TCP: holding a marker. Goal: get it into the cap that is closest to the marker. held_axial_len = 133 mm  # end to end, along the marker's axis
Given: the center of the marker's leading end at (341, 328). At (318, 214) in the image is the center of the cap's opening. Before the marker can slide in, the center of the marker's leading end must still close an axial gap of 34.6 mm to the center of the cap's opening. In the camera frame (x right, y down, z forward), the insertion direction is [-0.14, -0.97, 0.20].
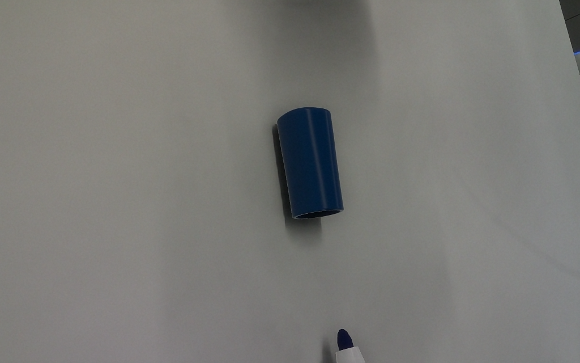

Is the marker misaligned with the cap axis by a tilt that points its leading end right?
No
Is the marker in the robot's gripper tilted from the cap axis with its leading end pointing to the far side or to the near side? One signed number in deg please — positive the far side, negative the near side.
13
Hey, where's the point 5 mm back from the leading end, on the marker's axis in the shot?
(345, 346)
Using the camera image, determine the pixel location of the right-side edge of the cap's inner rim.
(340, 211)
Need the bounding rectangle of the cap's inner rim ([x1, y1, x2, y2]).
[296, 210, 340, 218]
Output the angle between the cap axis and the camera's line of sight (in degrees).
83
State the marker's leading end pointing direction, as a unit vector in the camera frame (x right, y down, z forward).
[-0.24, -0.88, 0.41]
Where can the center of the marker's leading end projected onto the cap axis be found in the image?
(335, 329)
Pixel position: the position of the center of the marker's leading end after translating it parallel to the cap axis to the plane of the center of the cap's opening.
(323, 214)
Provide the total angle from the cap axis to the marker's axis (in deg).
15
